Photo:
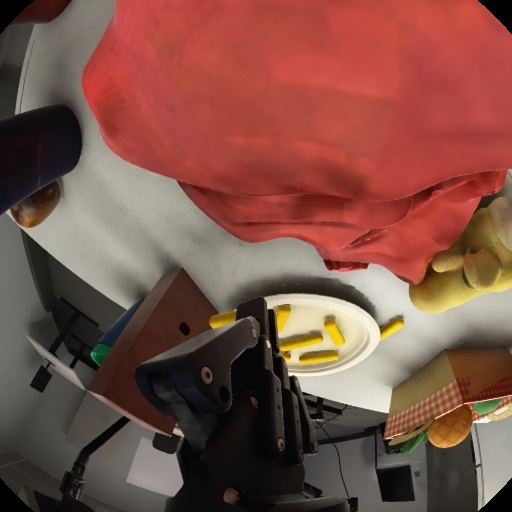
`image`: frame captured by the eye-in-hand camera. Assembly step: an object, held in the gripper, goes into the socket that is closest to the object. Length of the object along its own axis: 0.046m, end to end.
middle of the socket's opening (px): (184, 328)
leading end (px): (212, 323)
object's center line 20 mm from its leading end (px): (233, 319)
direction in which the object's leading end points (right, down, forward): [-0.87, 0.31, 0.37]
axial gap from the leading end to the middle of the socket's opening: 36 mm
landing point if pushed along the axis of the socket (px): (181, 328)
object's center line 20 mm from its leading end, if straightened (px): (232, 319)
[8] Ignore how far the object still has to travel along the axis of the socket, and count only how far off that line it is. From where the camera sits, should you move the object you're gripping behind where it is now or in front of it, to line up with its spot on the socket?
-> Behind
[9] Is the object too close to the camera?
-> Yes.
